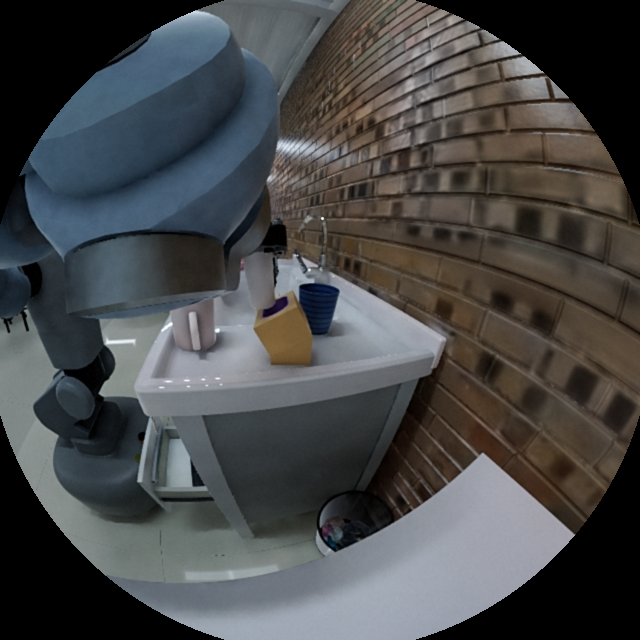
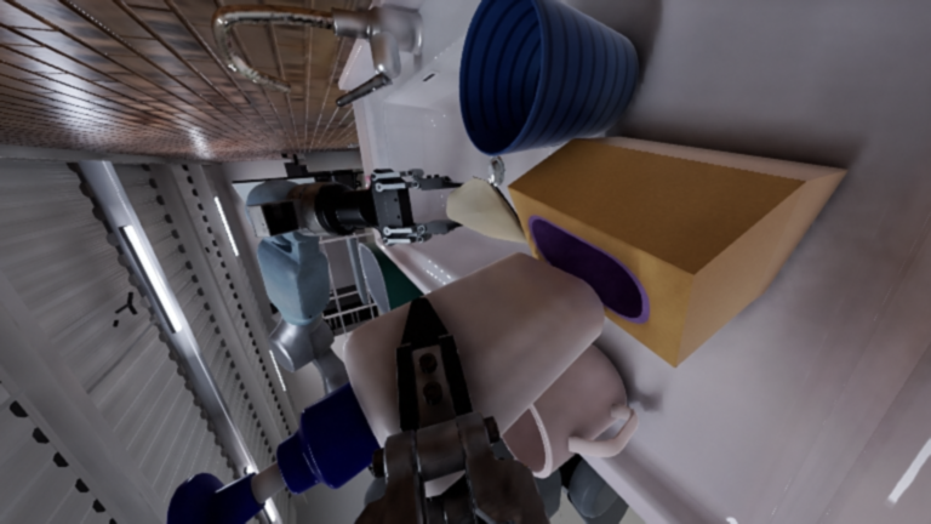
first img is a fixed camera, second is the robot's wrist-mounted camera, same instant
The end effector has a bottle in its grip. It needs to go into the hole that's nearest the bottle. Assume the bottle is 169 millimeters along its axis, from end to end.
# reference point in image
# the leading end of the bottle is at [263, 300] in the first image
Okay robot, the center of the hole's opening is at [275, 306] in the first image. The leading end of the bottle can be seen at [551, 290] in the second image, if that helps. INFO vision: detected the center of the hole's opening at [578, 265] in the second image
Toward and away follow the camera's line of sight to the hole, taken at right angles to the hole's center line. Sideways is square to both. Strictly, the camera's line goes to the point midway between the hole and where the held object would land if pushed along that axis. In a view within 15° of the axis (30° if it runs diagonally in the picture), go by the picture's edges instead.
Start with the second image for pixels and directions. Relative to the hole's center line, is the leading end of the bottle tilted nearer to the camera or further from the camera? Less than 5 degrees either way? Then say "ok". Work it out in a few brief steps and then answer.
If it were straight, the bottle would be seen about 74° from end-on
It's seen about 50° from end-on
Its back end leans 74 - 50 = 24° nearer to the camera, so its leading end points further from the camera
Answer: Further
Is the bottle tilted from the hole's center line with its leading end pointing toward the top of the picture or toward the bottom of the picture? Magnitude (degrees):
Down, 3 degrees
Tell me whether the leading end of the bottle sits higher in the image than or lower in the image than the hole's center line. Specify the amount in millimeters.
Lower, 2.0 mm
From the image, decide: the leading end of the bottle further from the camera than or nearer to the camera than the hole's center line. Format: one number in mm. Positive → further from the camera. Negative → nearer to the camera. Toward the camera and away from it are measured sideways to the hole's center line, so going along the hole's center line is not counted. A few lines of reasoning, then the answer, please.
The second image: leading end at [551, 290], hole at [578, 265]
The first image: leading end at [263, 300], hole at [275, 306]
Let g be the gap along the axis, d the offset away from the second image's camera, and s the offset downward in the second image
s ≈ 2.0 mm
In the second image it looks 20.7 mm out along the axis: 0.92 g + 0.39 d = 20.7
In the first image it looks -13.0 mm across the axis (right is positive): -0.72 d - 0.69 s = -13.0
Solving: g = 15.7 mm, d = 16.1 mm
Answer: 16.1
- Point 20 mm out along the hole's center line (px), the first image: [269, 295]
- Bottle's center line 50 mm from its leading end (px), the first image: [259, 272]
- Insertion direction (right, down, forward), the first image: [0.41, 0.83, 0.39]
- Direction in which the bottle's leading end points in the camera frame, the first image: [0.01, 0.85, 0.53]
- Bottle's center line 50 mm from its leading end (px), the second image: [488, 333]
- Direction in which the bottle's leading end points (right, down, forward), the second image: [0.79, -0.39, 0.47]
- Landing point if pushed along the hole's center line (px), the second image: [572, 274]
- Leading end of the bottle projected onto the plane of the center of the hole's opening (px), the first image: [267, 308]
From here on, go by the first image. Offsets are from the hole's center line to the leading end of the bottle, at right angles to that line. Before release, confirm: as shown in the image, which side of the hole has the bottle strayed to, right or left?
Left
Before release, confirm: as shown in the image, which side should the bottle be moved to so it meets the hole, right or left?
Right
